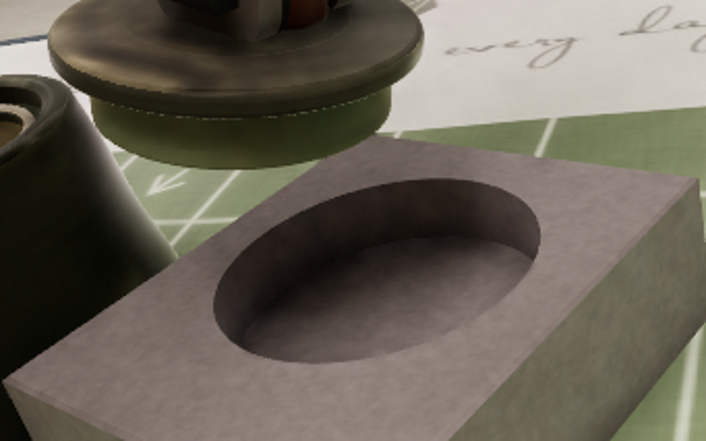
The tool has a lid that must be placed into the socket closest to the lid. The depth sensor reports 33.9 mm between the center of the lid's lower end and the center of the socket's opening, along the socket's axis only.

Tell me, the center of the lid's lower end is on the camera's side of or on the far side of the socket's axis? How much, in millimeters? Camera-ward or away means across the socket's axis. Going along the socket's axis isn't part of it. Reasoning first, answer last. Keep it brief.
Lower end at (244, 104), socket at (375, 259)
Gap along the axis ≈ 33.9 mm
Pushed straight in, it lands at (300, 273)
Its miss has a component of 9.2 px away from the camera
Scale that way ≈ 2.67 px/mm
Offset = 9.2 / 2.67 = 3.4 mm
So: 3.4 mm to the far side

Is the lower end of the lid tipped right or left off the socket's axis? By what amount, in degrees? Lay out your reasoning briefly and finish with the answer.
Lower end at (244, 104)
10 mm back along its center line: (241, 47)
If it were straight, that would be at (226, 48)
The difference has a component of 15.0 px right
At about 6.2 px/mm, that's 15.0 / 6.2 = 2.4 mm
Its rear end leans asin(2.4 / 10) = 14° that way, so its lower end points left
So: 14° left

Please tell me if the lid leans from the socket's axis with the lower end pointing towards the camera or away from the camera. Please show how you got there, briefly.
Lower end at (244, 104)
10 mm back along its center line: (241, 47)
If it were straight, that would be at (226, 48)
The difference has a component of 1.4 px towards the camera
At about 1.76 px/mm, that's 1.4 / 1.76 = 0.8 mm
Its rear end leans asin(0.8 / 10) = 5° that way, so its lower end points away from the camera
So: Away
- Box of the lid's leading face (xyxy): [92, 51, 390, 171]
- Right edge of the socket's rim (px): (532, 210)
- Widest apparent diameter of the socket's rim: 338 px
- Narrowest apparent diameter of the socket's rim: 165 px
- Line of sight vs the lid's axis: 66°
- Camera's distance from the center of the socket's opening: 19.0 cm
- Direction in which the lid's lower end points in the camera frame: [-0.03, 0.86, 0.51]
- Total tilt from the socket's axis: 15°
